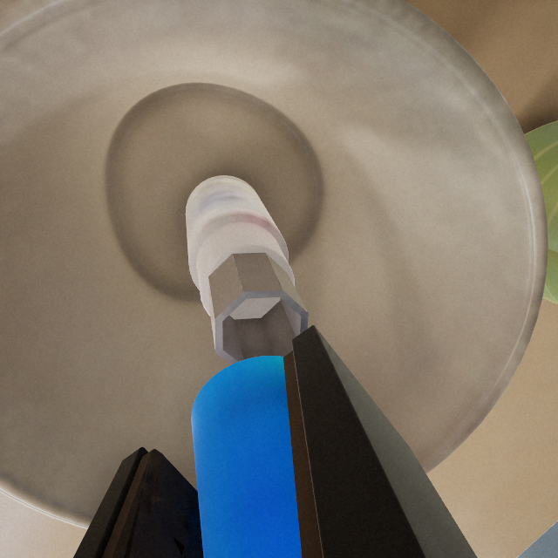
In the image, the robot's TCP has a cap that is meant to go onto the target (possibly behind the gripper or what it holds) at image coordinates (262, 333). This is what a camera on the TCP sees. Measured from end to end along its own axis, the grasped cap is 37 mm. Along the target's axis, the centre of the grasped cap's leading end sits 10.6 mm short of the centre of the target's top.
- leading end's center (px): (259, 409)
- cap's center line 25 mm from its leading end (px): (295, 543)
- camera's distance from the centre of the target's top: 9.2 cm
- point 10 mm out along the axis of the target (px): (271, 362)
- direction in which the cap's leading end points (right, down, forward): [-0.22, -0.48, 0.85]
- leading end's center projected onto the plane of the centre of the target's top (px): (251, 373)
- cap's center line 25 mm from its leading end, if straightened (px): (290, 533)

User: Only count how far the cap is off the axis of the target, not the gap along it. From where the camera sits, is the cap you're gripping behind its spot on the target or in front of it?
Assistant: Behind

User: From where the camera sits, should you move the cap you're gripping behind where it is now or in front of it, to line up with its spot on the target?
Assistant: In front

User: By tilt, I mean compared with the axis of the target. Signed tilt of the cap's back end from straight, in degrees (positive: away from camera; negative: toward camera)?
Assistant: +5.4°

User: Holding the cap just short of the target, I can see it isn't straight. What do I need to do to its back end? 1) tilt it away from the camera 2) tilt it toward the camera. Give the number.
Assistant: 2
